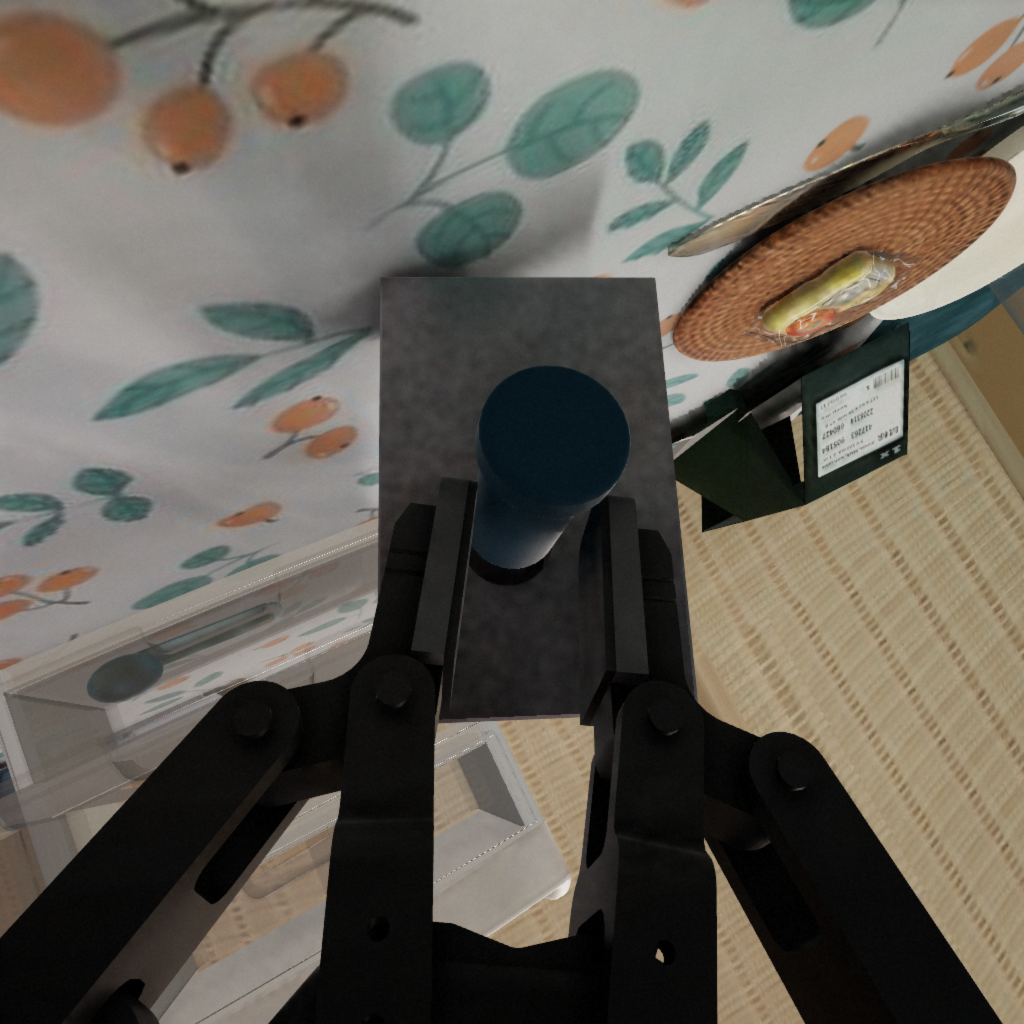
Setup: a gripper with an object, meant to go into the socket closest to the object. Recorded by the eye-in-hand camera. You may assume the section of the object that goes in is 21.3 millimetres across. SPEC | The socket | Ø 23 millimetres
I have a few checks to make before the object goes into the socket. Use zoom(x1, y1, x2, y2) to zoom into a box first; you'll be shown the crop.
zoom(390, 380, 620, 610)
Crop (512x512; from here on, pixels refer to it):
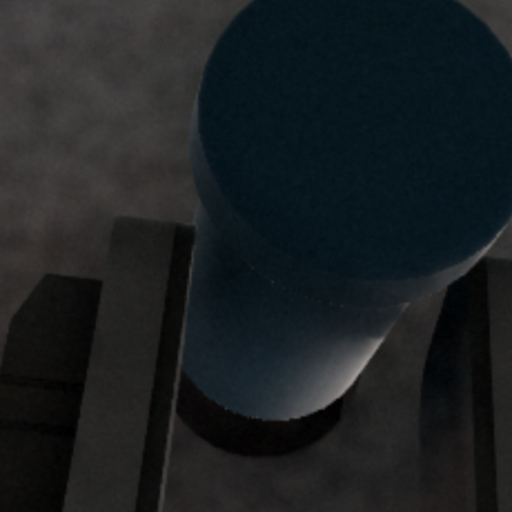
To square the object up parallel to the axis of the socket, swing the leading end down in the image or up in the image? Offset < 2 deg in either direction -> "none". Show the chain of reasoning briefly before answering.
Leading end at (269, 322)
30 mm back along its center line: (326, 206)
If it were straight, that would be at (291, 240)
The difference has a component of 35.7 px up in the image
At about 11.06 px/mm, that's 35.7 / 11.06 = 3.2 mm
Its back end leans asin(3.2 / 30) = 6° that way, so its leading end points down in the image
Answer: up
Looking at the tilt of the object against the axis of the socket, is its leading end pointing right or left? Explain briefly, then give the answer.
Leading end at (269, 322)
30 mm back along its center line: (326, 206)
If it were straight, that would be at (291, 240)
The difference has a component of 35.6 px right
At about 11.53 px/mm, that's 35.6 / 11.53 = 3.1 mm
Its back end leans asin(3.1 / 30) = 6° that way, so its leading end points left
Answer: left
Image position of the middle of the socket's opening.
(260, 356)
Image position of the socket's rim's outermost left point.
(158, 355)
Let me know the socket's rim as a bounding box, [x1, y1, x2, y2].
[158, 259, 360, 456]
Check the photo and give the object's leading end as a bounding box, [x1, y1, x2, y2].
[167, 228, 369, 421]
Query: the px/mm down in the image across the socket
8.6
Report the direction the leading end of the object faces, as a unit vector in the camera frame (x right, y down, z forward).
[-0.17, 0.35, 0.92]
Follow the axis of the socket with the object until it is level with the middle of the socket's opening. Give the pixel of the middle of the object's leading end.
(261, 353)
